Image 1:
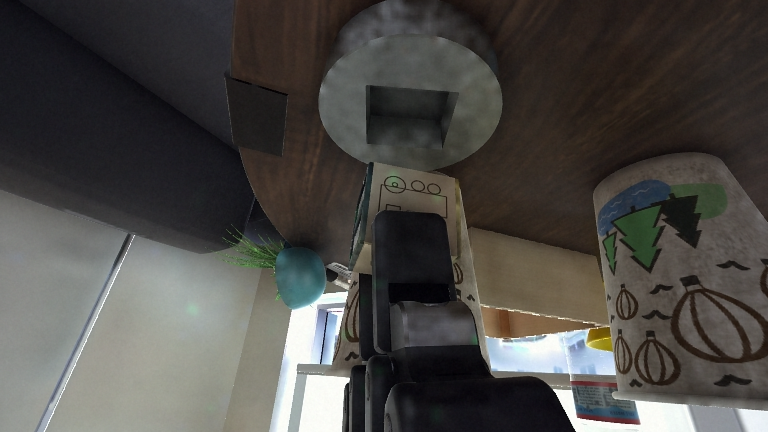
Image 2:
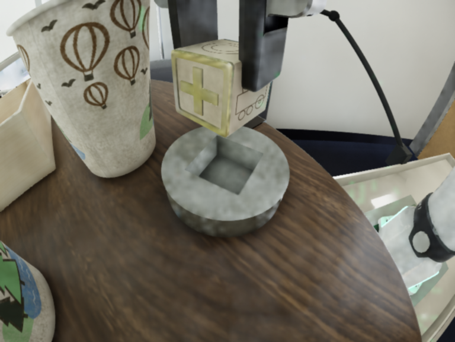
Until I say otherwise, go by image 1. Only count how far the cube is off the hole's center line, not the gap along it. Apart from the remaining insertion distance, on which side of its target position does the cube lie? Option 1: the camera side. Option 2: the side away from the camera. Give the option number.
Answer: 2
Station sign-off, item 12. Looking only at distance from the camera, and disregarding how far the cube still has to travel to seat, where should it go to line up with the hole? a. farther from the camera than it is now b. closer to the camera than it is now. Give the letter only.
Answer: b
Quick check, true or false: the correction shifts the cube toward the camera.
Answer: True
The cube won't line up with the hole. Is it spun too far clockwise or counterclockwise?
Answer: It's spun 10.1° too far clockwise.
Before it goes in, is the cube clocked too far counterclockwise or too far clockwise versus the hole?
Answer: clockwise
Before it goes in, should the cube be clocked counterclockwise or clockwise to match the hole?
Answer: counterclockwise
